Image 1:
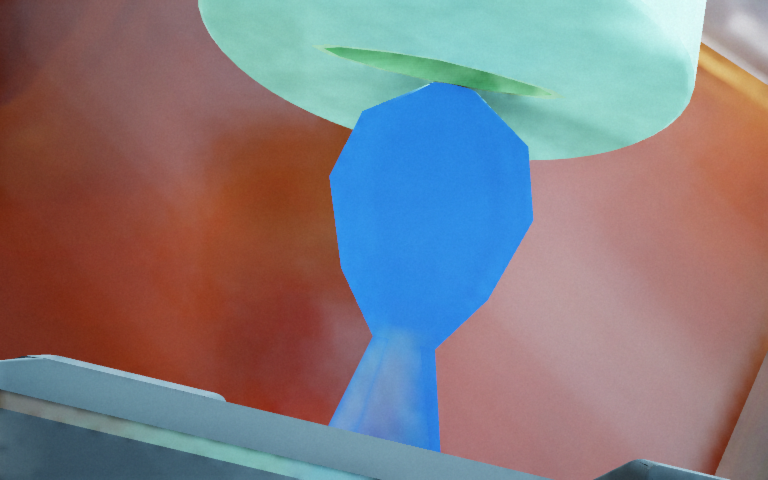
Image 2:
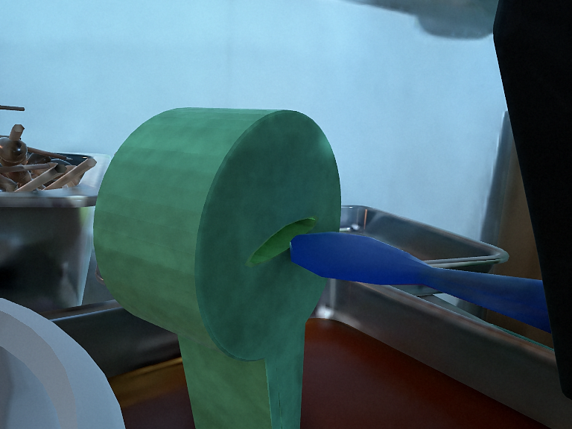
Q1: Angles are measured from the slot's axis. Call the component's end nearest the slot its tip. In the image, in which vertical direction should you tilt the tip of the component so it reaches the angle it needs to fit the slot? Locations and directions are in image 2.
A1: Down
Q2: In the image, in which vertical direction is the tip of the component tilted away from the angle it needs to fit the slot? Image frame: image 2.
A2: Up
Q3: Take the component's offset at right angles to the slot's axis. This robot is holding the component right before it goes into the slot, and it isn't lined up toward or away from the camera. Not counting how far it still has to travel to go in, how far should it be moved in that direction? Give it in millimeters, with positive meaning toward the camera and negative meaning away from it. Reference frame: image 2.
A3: +3.6 mm
